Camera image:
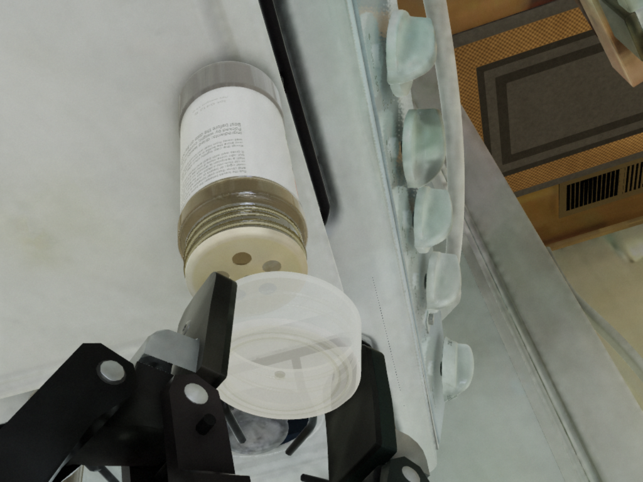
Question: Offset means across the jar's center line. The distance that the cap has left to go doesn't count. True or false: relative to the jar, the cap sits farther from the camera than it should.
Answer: False
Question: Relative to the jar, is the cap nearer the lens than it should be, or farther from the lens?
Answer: Nearer
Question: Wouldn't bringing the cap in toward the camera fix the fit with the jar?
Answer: No
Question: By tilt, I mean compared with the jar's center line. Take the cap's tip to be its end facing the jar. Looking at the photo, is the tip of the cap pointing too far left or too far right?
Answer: It's pointing too far right.
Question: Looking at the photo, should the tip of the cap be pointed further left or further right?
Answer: It should be pointed further left.
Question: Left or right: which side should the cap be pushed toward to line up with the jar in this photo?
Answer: left
